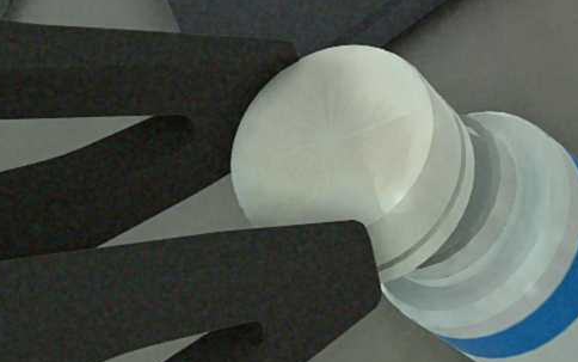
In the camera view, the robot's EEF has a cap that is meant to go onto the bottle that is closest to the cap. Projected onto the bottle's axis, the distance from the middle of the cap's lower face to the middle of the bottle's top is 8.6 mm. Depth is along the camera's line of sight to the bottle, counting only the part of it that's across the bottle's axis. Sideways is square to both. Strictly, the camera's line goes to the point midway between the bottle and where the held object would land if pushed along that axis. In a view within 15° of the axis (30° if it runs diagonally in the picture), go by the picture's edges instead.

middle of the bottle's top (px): (427, 189)
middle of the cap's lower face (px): (369, 185)
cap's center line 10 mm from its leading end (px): (336, 149)
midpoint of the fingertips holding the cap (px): (338, 168)
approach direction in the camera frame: [0.55, 0.41, 0.73]
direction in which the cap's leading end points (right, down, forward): [0.40, 0.45, 0.80]
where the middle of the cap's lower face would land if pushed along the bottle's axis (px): (407, 213)
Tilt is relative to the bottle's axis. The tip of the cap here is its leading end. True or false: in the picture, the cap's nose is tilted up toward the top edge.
False
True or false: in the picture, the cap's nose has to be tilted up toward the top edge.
True
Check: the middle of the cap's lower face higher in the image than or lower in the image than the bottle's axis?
lower
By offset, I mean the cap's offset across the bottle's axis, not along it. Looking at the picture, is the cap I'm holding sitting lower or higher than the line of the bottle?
lower
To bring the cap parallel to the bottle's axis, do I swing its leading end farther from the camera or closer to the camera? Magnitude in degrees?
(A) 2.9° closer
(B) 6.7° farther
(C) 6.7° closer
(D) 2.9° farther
C
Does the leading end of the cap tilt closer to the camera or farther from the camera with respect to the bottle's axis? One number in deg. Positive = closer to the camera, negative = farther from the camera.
-6.7
